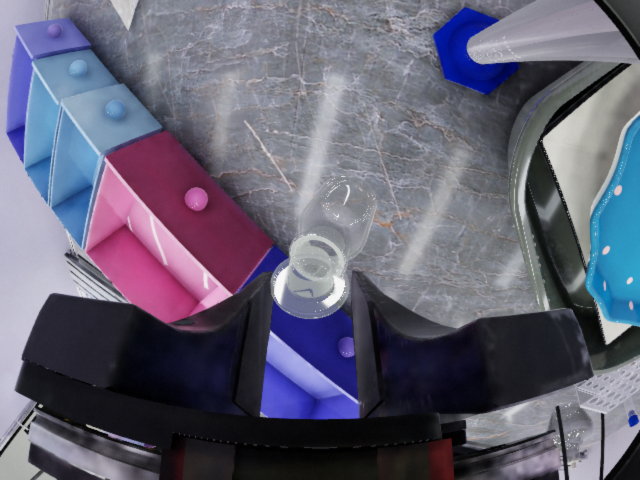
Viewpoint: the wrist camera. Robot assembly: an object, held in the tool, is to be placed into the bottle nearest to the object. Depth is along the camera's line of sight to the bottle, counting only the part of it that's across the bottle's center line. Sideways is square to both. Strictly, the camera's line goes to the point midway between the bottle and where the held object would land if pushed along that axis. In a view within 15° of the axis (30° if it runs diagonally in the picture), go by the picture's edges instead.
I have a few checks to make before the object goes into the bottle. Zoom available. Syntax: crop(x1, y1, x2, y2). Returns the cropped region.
crop(270, 200, 370, 300)
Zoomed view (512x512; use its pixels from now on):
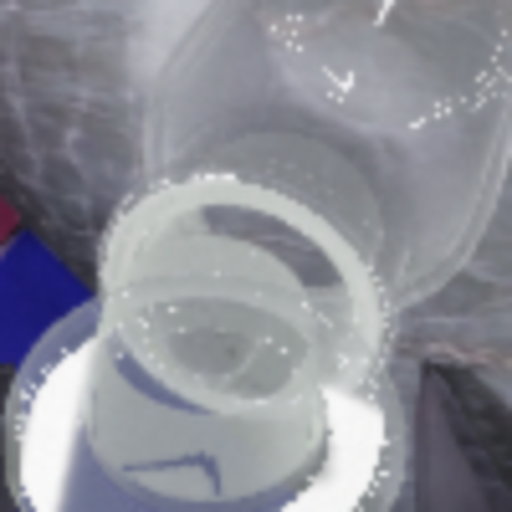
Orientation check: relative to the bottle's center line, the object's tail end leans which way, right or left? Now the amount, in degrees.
14° right
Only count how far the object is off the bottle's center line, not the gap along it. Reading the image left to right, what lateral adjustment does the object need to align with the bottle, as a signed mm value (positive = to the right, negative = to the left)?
+2 mm
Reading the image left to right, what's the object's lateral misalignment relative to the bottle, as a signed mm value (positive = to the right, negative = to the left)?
-2 mm
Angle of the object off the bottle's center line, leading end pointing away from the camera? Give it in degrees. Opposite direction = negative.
12
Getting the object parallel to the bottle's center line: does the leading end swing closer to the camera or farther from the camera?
Closer
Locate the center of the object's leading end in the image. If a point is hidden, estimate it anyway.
(207, 327)
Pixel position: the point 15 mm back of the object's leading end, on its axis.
(205, 409)
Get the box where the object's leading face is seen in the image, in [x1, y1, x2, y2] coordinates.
[101, 235, 313, 414]
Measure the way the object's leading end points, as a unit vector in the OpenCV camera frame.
[-0.01, -0.46, 0.89]
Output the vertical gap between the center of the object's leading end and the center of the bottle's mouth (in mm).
6
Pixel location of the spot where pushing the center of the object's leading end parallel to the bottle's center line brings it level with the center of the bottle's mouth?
(224, 297)
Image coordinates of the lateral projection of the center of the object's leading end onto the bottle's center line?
(224, 335)
